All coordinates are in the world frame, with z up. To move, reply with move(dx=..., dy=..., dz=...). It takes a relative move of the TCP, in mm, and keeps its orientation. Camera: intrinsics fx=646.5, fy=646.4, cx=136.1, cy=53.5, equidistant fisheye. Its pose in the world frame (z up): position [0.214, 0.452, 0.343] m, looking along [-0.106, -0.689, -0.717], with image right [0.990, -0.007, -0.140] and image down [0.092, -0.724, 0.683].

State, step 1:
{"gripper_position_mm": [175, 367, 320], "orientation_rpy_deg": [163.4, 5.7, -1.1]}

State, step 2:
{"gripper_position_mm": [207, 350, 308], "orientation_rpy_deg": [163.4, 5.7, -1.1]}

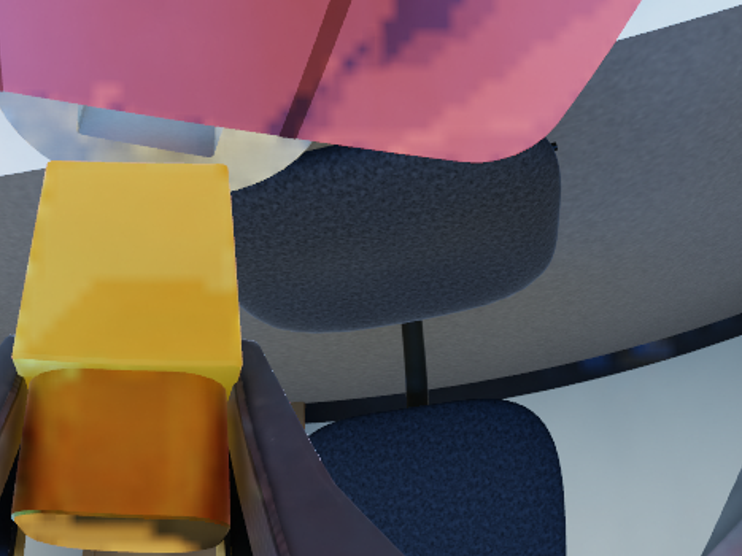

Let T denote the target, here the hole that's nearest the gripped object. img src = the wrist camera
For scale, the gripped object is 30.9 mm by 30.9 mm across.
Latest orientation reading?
[163.4, 5.7, -1.1]
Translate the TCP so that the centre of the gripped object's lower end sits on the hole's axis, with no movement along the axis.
move(dx=-1, dy=2, dz=0)
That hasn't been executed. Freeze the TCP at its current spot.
move(dx=0, dy=0, dz=0)
